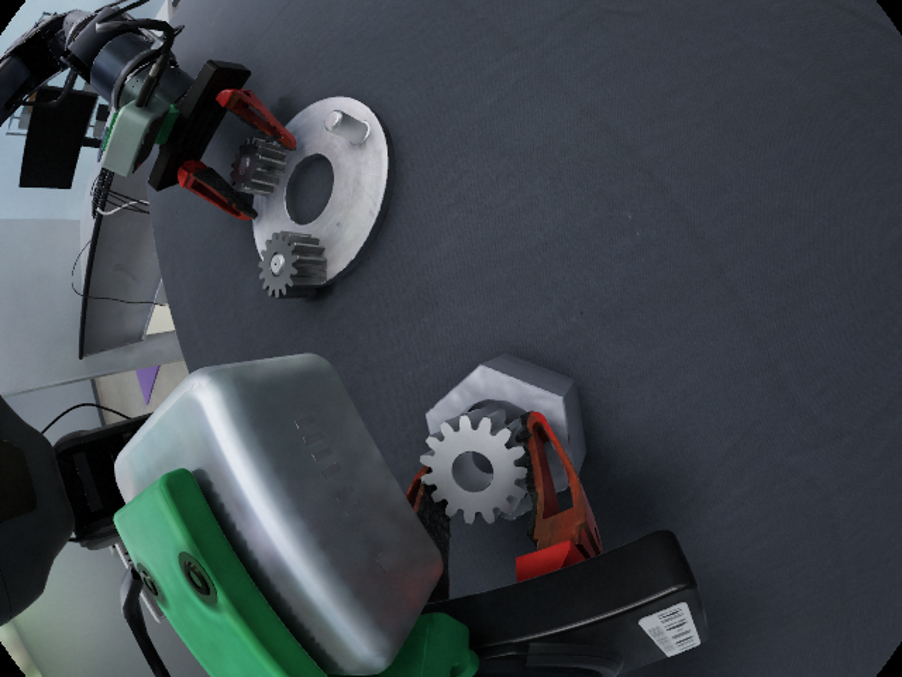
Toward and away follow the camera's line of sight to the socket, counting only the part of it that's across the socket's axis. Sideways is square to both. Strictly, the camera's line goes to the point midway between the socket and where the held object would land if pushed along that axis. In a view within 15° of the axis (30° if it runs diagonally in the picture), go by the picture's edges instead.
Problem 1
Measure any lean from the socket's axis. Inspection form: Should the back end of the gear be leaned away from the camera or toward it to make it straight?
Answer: The back end should be leaned 12° away from the camera.

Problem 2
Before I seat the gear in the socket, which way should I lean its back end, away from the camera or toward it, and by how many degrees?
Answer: Away from the camera, by 12 degrees.

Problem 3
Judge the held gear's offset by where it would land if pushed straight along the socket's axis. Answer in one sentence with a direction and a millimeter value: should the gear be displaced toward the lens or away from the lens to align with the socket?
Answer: It should be displaced 3 mm toward the lens.

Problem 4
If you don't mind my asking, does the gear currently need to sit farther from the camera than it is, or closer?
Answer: closer

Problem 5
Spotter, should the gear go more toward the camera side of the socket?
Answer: Yes
